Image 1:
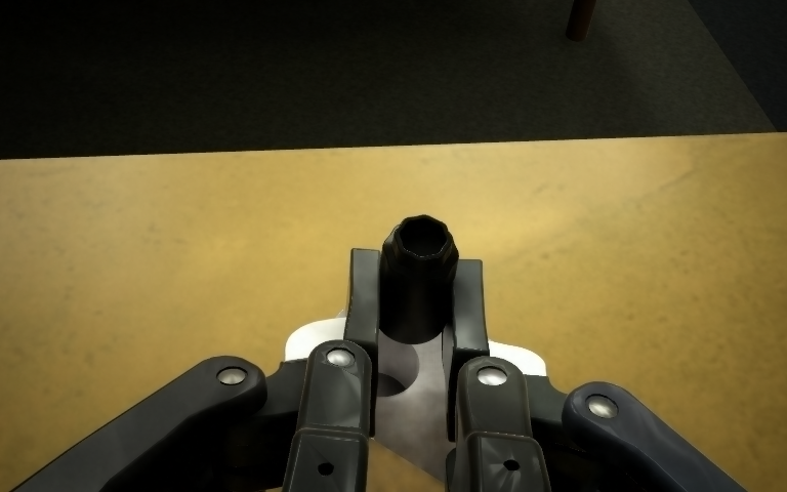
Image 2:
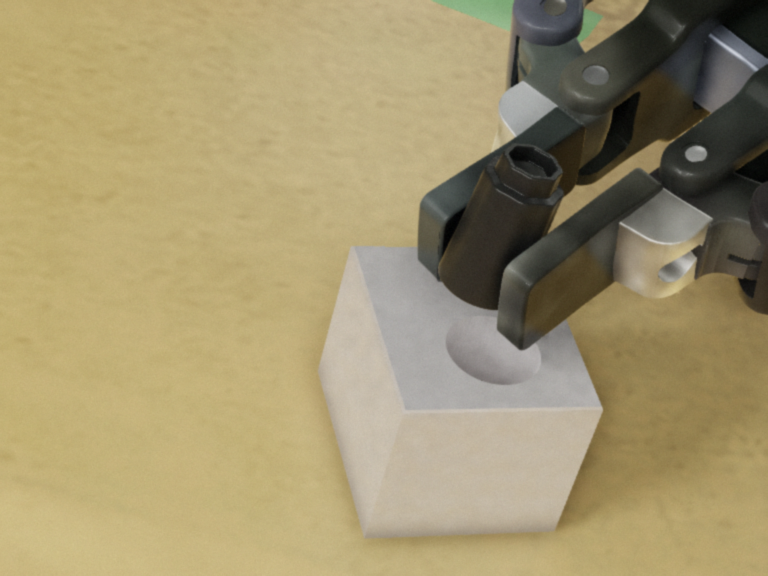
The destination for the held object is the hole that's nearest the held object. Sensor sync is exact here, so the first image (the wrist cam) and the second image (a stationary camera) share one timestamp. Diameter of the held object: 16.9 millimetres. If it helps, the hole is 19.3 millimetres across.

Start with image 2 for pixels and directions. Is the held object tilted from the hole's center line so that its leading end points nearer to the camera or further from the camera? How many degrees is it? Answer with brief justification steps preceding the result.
Leading end at x=479, y=282
20 mm back along its center line: x=515, y=200
If it were straight, that would be at x=505, y=203
The difference has a component of 7.0 px further from the camera
At about 3.26 px/mm, that's 7.0 / 3.26 = 2.1 mm
Its upper end leans asin(2.1 / 20) = 6° that way, so its leading end points nearer to the camera
Final answer: Nearer, 6°
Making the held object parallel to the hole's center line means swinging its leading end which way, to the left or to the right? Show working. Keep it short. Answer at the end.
Leading end at x=479, y=282
20 mm back along its center line: x=515, y=200
If it were straight, that would be at x=505, y=203
The difference has a component of 9.3 px to the right
At about 5.39 px/mm, that's 9.3 / 5.39 = 1.7 mm
Its upper end leans asin(1.7 / 20) = 5° that way, so its leading end points to the left
Final answer: Right
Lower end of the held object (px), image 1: x=410, y=312
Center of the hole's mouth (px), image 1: x=378, y=362
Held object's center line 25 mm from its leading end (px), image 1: x=421, y=248
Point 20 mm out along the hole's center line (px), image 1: x=386, y=308
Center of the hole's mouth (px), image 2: x=493, y=349
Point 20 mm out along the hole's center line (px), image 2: x=519, y=275
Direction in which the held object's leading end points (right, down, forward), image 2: [-0.31, 0.76, 0.57]
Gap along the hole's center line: 15.2 mm
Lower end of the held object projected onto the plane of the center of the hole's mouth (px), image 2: x=460, y=338
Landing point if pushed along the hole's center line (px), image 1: x=403, y=352
